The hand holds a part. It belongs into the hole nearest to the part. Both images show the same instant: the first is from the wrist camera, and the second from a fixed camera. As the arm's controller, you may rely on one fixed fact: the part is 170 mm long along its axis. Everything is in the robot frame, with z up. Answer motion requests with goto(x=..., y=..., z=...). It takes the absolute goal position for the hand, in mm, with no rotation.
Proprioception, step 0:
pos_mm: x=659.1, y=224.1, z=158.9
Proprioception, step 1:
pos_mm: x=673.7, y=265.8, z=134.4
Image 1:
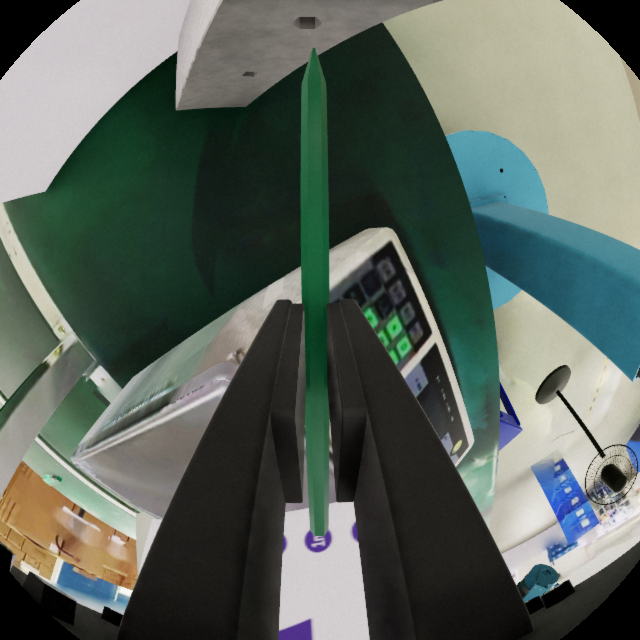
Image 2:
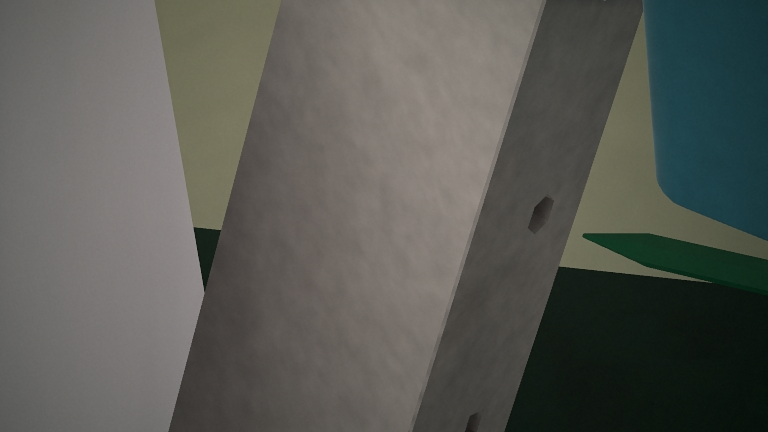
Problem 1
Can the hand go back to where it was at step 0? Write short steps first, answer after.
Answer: Now at x=673.7, y=265.8, z=134.4
Move by x=-14.6, y=-41.7, z=24.5
x: 673.7 - 14.6 = 659.1
y: 265.8 - 41.7 = 224.1
z: 134.4 + 24.5 = 158.9
=> goto(x=659.1, y=224.1, z=158.9)
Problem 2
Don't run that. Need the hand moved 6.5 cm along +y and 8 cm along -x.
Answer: goto(x=593.7, y=330.8, z=134.4)
